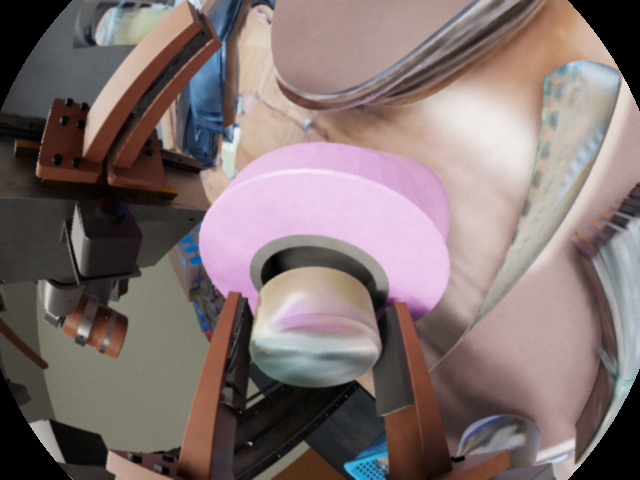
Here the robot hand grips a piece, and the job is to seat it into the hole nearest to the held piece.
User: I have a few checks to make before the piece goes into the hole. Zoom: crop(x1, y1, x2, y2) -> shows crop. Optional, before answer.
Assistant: crop(180, 140, 420, 380)
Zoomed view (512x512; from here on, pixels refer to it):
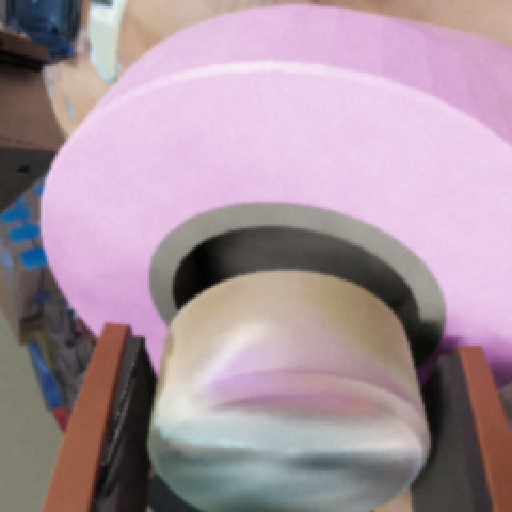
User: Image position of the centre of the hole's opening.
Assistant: (293, 320)
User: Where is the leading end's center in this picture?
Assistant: (286, 371)
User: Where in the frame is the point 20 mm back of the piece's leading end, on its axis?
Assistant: (288, 461)
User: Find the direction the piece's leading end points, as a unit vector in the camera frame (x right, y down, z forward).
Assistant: [-0.03, -0.52, 0.85]
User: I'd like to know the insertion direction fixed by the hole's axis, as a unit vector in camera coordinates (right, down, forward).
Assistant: [0.14, -0.67, 0.73]
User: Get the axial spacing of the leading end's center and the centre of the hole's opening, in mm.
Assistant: 9.5 mm
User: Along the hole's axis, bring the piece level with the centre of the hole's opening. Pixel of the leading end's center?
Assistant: (294, 330)
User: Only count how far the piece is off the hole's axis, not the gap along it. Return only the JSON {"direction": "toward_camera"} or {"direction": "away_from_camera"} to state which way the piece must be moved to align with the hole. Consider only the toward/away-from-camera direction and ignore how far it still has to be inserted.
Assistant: {"direction": "toward_camera"}
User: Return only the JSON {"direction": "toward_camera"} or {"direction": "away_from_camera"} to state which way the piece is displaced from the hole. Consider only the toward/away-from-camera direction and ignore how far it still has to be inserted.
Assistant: {"direction": "away_from_camera"}
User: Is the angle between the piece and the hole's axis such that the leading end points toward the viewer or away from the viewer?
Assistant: Away
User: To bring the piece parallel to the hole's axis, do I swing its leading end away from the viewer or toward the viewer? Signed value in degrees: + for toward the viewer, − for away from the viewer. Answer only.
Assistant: 12.4
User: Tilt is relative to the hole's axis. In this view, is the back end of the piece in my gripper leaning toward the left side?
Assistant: No
